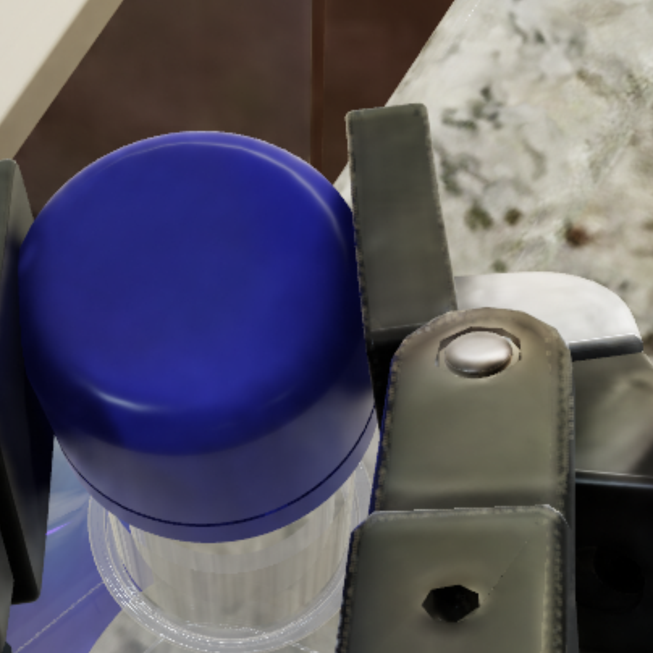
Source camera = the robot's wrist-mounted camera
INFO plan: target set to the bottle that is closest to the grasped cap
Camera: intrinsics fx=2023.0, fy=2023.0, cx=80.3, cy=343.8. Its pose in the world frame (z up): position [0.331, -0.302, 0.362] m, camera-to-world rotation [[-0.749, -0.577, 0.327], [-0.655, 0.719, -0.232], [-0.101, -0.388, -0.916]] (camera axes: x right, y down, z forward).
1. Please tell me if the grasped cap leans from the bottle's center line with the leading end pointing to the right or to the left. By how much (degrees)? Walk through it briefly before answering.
Leading end at (216, 391)
20 mm back along its center line: (185, 281)
If it were straight, that would be at (206, 302)
The difference has a component of 18.7 px to the left
At about 12.24 px/mm, that's 18.7 / 12.24 = 1.5 mm
Its rear end leans asin(1.5 / 20) = 4° that way, so its leading end points to the right
=> Right, 4°
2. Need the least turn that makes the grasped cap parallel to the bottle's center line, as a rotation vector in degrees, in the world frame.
[-1, -7, 0]
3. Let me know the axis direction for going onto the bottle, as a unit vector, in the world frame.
[0.00, 0.00, -1.00]
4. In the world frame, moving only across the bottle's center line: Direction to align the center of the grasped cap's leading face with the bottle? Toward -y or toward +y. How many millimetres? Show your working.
Move to the right ≈ 0.3 mm, along [-0.70, -0.71, 0.00]
Move away from the viewer ≈ -0.3 mm, along [0.71, -0.70, 0.00]
y: 0.3 × -0.71 + -0.3 × -0.7 = 0.0 mm
=> 0.0 mm
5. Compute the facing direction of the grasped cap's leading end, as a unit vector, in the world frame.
[-0.13, 0.02, -0.99]
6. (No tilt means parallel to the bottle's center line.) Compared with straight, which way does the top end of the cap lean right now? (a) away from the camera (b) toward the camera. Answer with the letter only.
a
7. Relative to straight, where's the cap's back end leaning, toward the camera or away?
It's leaning away from the camera.
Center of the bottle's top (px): (225, 448)
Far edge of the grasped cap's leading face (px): (202, 251)
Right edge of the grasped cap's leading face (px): (381, 368)
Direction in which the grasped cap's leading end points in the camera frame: [0.18, 0.47, 0.86]
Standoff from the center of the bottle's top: 14.4 mm
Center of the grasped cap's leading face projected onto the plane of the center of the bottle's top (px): (222, 445)
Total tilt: 7°
